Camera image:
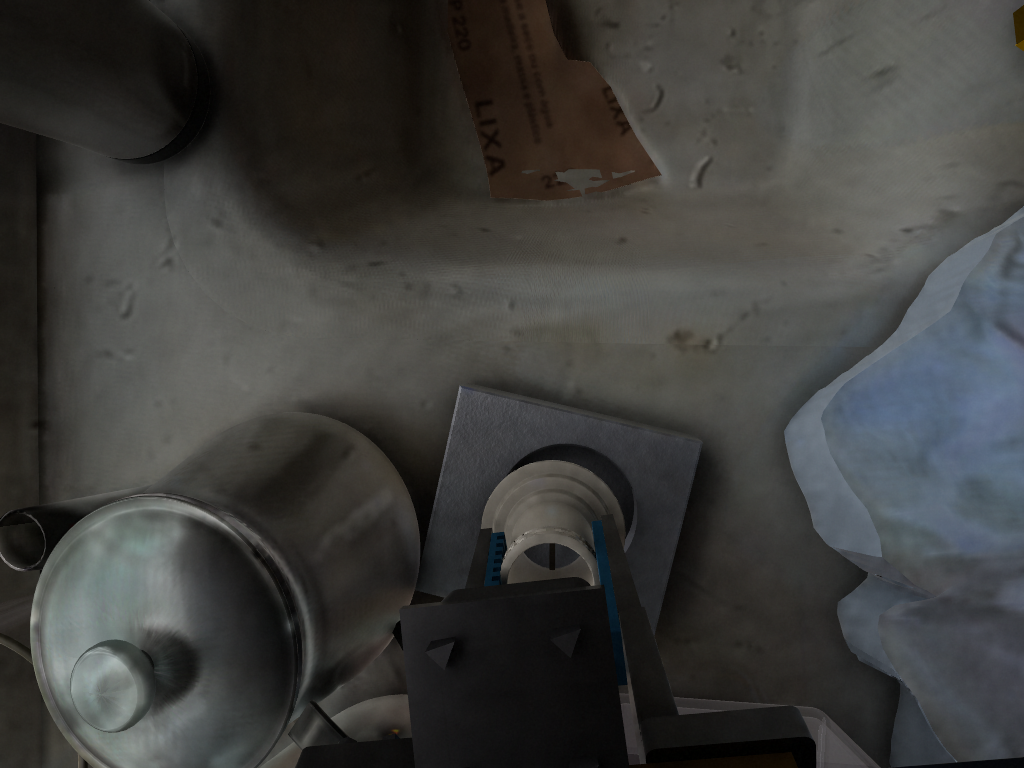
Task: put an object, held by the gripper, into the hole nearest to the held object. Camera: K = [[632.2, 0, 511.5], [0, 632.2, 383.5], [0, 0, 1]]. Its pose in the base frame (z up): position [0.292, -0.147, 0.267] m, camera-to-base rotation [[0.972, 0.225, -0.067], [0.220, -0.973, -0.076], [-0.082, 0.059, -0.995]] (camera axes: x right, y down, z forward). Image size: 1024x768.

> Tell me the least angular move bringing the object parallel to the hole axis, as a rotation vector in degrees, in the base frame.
[1, 0, 0]

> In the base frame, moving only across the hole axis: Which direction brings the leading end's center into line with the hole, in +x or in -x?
+x

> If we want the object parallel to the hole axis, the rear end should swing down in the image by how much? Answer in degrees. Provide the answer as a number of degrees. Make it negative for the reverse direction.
1

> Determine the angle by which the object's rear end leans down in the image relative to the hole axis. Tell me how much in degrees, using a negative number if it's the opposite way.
-1

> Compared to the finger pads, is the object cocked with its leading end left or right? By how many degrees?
1° left

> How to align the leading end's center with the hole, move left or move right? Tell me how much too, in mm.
4.8 mm right

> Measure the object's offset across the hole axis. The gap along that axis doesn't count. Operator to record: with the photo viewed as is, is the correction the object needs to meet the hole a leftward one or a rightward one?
Rightward

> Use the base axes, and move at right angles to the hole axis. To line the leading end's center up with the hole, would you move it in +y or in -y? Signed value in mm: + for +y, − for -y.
1.6

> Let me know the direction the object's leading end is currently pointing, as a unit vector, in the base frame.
[0.00, -0.02, -1.00]

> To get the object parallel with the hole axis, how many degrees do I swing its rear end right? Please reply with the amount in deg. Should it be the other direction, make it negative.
0

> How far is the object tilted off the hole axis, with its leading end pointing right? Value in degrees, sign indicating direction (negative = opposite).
0

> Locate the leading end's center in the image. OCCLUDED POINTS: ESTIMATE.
[552, 531]

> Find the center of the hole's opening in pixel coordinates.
[566, 513]

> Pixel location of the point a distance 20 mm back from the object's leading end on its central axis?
[551, 548]

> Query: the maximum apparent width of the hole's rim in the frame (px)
142

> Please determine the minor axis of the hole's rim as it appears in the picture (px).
137

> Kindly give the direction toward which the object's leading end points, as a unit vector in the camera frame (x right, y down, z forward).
[0.08, -0.04, 1.00]

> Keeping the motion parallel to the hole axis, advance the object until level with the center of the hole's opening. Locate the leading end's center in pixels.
[553, 514]
